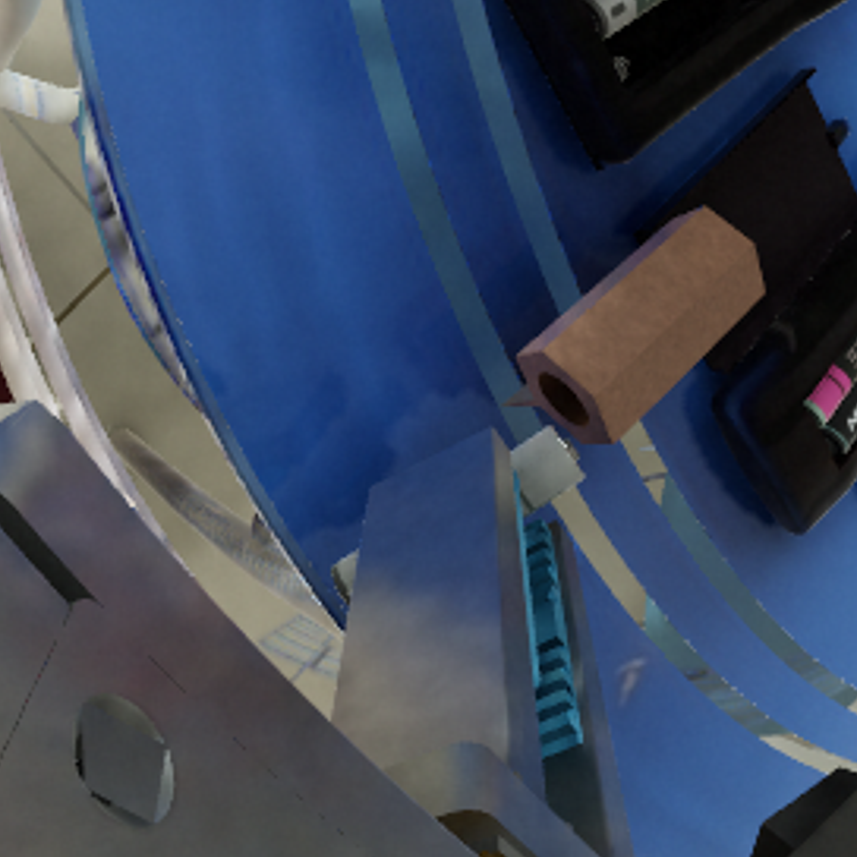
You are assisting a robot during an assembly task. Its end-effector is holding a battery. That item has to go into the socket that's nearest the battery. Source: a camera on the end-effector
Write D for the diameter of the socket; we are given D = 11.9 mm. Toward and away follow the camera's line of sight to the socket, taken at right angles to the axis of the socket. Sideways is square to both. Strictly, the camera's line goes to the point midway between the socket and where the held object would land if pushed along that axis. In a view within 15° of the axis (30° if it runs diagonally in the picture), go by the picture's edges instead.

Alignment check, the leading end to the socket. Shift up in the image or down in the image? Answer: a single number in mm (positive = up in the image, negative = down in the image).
+6.9

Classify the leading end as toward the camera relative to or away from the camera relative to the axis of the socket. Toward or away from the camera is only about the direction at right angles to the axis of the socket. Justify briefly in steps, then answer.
Leading end at (573, 447), socket at (563, 400)
Gap along the axis ≈ 5.9 mm
Pushed straight in, it lands at (598, 423)
Its miss has a component of 9.5 px toward the camera
Scale that way ≈ 2.19 px/mm
Offset = 9.5 / 2.19 = 4.3 mm
Final answer: Toward

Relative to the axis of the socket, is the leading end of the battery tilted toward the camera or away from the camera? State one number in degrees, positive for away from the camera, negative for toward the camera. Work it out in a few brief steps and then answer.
If it were straight, the battery would be seen about 71° from end-on
It's seen about 89° from end-on
Its back end leans 89 - 71 = 18° away from the camera, so its leading end points toward the camera
Final answer: -18
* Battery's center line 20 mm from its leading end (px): (470, 515)
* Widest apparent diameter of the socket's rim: 70 px
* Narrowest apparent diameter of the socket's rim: 25 px
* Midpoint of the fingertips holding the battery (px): (473, 520)
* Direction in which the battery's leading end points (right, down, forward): [0.83, -0.55, 0.09]
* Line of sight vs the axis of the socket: 69 deg
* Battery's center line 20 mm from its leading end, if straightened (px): (484, 530)
